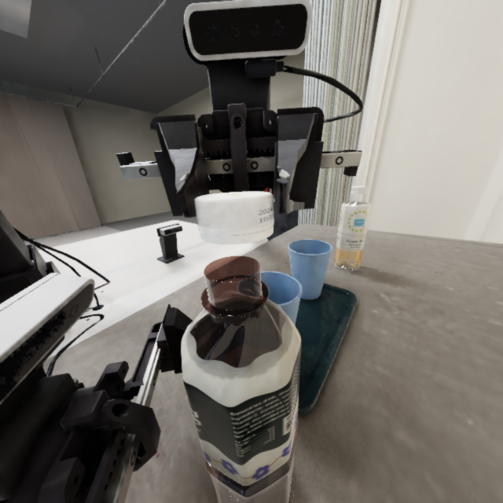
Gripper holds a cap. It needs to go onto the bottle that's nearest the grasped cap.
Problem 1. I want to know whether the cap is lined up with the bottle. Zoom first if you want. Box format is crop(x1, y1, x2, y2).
crop(160, 170, 320, 330)
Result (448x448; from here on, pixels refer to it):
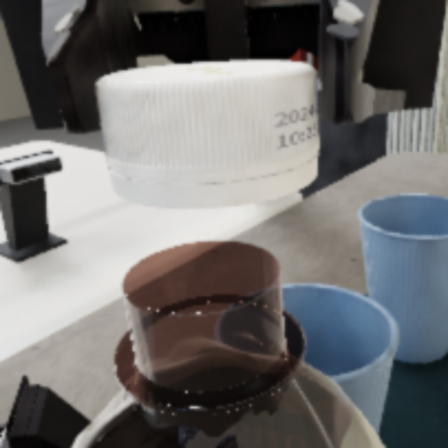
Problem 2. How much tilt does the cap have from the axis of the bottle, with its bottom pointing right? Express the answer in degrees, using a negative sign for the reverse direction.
0
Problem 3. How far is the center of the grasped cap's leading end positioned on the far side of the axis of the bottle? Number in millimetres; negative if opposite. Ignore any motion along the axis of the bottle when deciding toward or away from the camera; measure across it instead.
2
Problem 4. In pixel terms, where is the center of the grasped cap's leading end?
x=215, y=175
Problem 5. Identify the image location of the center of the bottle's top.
x=201, y=271
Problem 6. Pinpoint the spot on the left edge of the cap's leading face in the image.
x=113, y=183
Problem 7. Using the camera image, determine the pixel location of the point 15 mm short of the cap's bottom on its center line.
x=207, y=70
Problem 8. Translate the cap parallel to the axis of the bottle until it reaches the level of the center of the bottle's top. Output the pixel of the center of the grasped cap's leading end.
x=223, y=263
